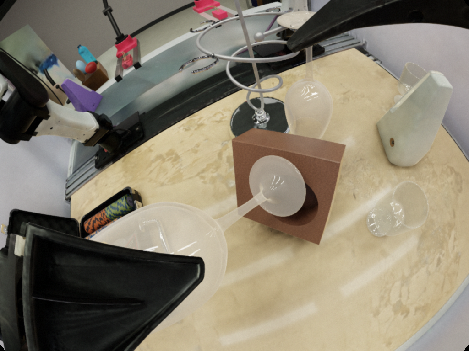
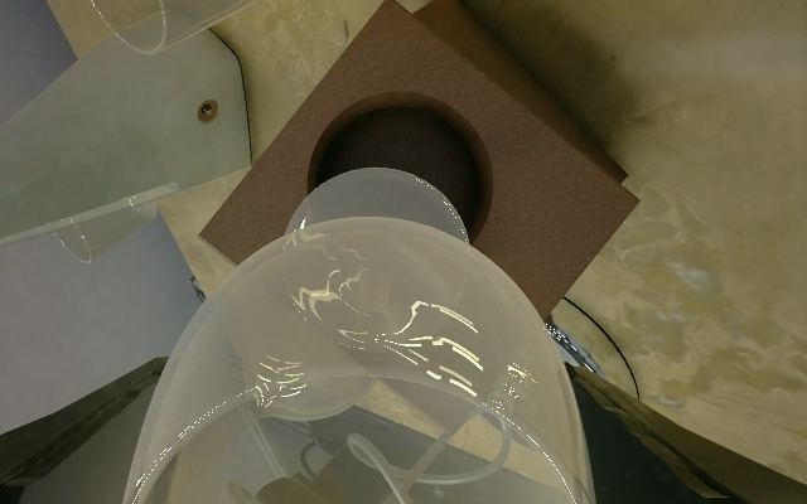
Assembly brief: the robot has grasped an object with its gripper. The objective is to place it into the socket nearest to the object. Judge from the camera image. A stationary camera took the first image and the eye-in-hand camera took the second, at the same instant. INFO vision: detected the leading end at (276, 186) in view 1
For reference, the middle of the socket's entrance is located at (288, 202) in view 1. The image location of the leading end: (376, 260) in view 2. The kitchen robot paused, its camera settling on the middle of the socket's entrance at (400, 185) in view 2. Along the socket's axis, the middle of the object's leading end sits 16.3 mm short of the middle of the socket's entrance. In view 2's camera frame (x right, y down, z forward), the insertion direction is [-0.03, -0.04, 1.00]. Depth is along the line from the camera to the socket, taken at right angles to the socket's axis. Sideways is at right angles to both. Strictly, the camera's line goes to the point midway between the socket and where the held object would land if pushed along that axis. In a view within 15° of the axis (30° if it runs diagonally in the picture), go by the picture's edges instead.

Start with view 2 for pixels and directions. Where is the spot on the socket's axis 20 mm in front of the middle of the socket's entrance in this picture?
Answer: (401, 182)

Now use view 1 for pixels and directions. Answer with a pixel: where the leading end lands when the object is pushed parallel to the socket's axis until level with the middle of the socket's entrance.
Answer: (282, 179)

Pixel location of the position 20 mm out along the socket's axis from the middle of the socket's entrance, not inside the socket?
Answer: (282, 211)

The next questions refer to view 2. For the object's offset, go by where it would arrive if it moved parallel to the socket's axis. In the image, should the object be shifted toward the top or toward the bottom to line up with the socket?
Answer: Toward the top

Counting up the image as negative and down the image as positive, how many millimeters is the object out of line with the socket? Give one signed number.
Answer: +29.8 mm

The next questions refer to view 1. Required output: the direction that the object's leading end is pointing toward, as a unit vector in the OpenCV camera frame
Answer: [0.65, -0.31, 0.69]

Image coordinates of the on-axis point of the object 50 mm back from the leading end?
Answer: (249, 205)

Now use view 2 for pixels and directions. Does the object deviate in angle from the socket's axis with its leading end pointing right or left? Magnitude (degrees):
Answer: 0 degrees

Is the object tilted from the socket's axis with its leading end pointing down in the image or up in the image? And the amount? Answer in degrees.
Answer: Up, 10 degrees

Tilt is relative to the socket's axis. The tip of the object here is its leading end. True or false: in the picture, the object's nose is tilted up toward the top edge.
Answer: True

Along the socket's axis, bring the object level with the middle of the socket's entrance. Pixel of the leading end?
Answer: (376, 258)

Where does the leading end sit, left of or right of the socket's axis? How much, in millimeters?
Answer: Left, 9.6 mm

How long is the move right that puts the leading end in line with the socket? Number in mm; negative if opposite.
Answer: 9.6
